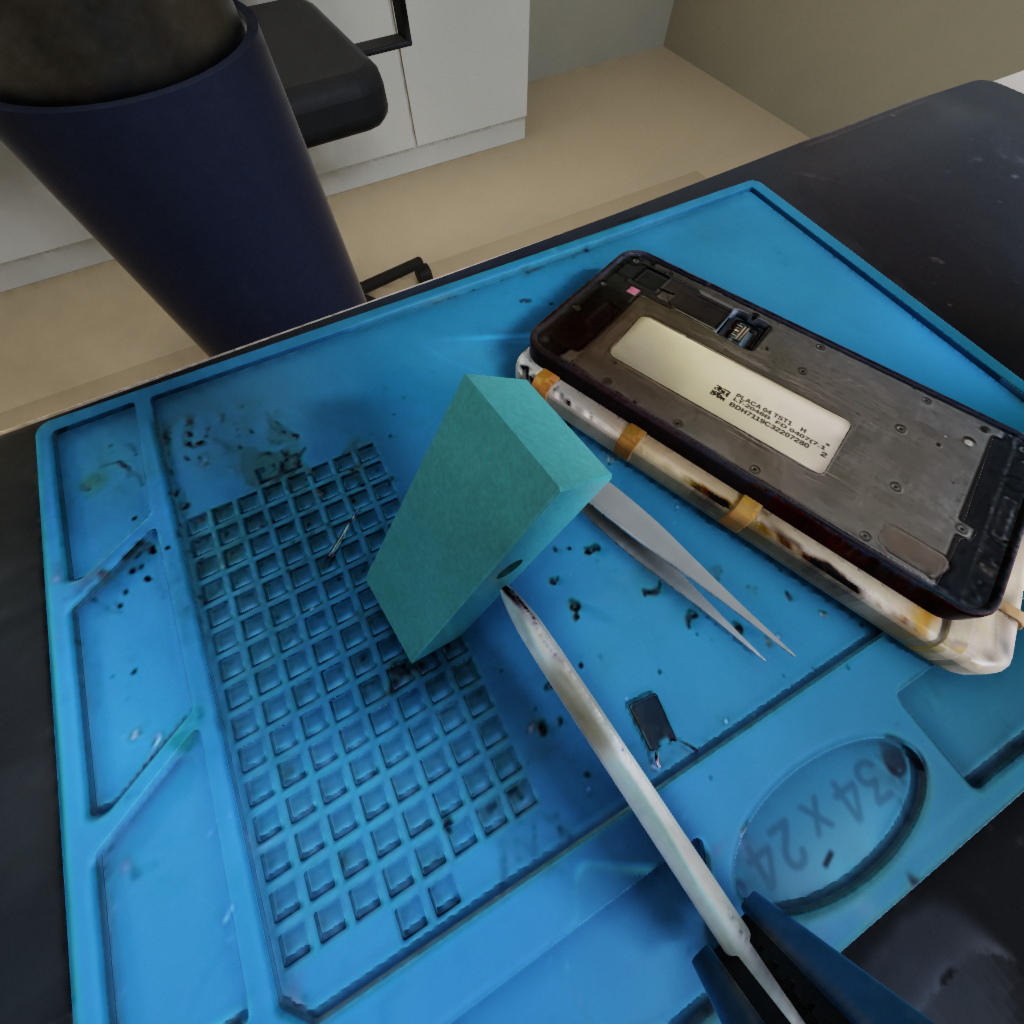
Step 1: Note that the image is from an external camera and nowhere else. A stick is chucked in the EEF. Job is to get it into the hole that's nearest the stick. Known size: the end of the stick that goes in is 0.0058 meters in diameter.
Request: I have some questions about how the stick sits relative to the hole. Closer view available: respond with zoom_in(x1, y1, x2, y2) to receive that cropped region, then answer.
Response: zoom_in(460, 540, 610, 690)
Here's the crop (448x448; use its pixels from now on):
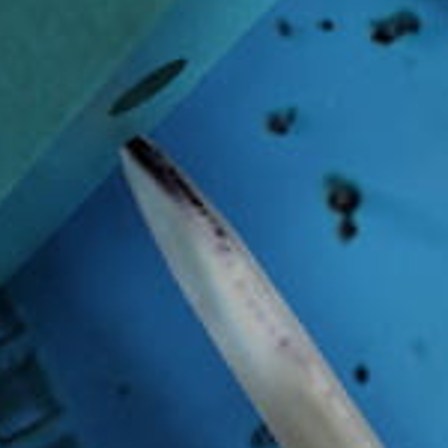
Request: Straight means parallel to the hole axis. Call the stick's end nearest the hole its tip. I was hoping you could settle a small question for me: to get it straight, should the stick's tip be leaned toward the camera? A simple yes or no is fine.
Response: No
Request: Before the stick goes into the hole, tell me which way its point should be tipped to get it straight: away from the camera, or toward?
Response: Away
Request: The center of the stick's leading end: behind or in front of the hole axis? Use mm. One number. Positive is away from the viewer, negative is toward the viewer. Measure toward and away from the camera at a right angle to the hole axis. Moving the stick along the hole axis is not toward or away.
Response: 9
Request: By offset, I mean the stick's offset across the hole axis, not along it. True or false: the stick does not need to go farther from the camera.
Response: True
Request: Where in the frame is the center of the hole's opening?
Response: (148, 87)
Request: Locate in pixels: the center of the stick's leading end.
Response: (129, 140)
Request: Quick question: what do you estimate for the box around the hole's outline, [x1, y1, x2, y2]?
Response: [109, 58, 187, 116]
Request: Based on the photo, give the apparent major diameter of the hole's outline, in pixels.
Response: 95 px
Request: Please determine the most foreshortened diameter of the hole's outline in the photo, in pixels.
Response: 20 px
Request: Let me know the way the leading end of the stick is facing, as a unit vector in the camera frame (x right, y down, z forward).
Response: [-0.56, -0.80, 0.20]
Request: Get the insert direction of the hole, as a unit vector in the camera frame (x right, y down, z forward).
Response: [-0.57, -0.76, 0.32]
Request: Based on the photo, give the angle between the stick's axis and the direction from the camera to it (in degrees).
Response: 86.9°
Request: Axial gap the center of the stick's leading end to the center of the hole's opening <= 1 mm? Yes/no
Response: yes
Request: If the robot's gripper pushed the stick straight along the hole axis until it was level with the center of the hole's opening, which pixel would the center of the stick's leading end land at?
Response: (124, 133)
